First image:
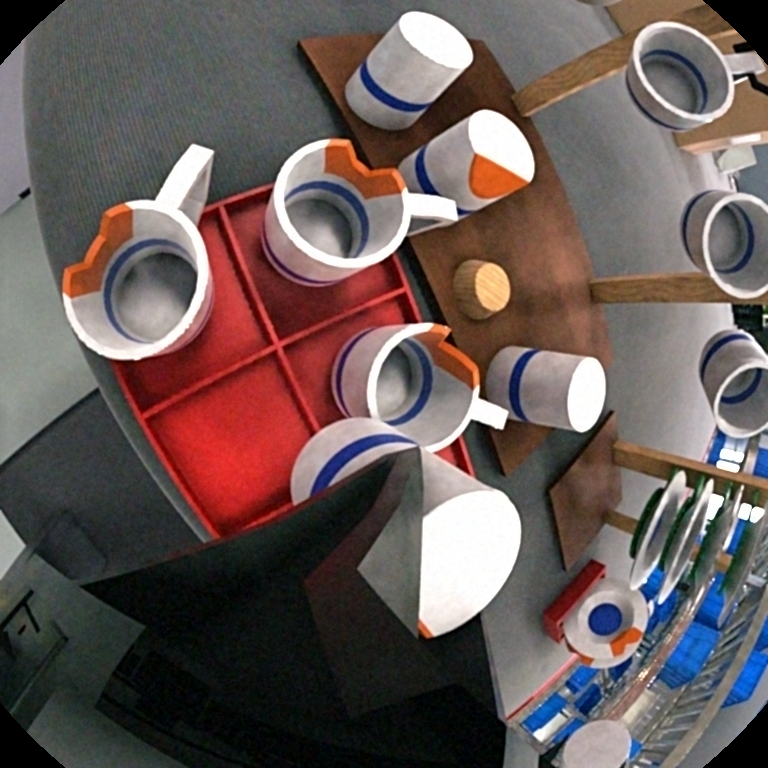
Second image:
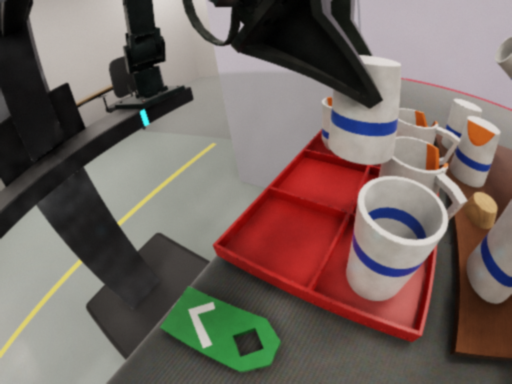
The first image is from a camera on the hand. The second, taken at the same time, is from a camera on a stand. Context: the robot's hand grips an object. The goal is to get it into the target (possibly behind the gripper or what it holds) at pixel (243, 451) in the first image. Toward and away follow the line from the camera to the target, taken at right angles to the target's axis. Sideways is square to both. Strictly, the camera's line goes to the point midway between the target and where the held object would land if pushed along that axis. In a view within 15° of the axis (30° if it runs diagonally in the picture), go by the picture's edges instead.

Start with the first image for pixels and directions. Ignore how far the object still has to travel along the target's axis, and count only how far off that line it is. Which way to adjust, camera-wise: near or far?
Near.

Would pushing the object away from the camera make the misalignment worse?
Yes

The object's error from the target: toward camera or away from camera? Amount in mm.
Away from camera, 17.3 mm.

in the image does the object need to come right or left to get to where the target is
left

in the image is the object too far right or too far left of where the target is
too far right
